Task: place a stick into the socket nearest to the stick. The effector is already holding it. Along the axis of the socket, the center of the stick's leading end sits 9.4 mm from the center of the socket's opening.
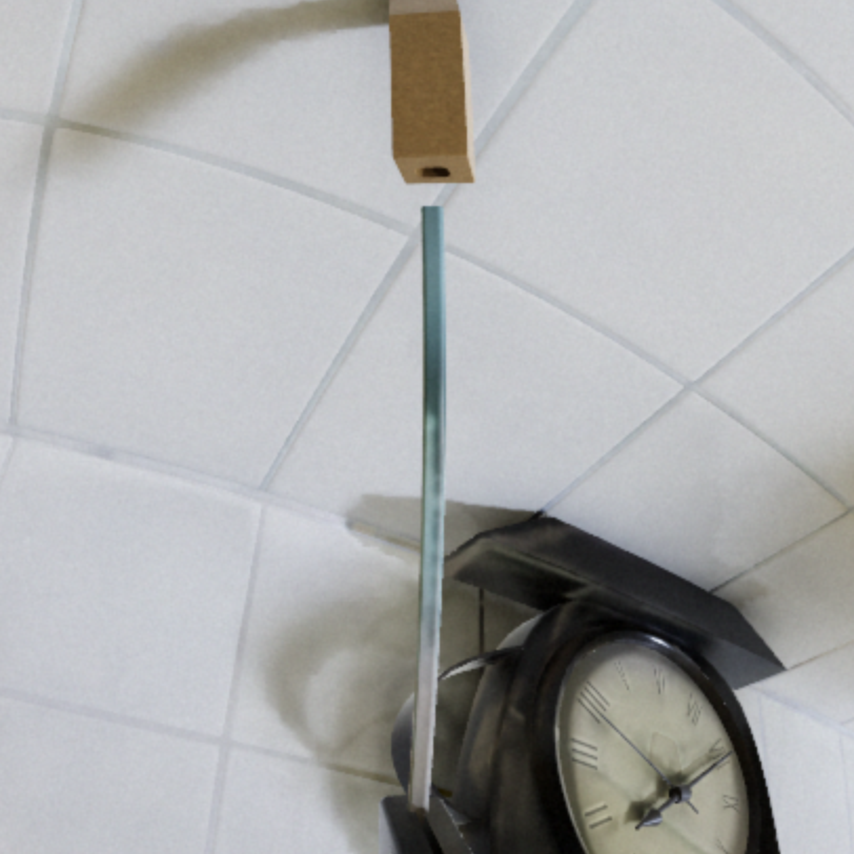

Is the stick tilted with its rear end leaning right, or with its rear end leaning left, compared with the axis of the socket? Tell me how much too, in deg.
right, 0.7°

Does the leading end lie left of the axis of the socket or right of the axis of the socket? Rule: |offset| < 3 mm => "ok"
ok

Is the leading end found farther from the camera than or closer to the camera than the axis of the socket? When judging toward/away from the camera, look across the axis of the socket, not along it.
closer

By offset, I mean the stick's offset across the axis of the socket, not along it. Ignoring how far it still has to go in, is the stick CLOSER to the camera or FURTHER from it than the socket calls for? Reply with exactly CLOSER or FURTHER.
CLOSER

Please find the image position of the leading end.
(432, 208)

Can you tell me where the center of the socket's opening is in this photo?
(432, 172)

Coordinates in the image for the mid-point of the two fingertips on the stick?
(407, 835)

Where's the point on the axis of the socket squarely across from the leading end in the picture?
(433, 211)

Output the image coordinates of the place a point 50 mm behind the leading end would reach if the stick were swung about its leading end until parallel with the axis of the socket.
(430, 447)

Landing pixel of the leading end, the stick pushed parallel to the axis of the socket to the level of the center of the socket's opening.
(431, 168)
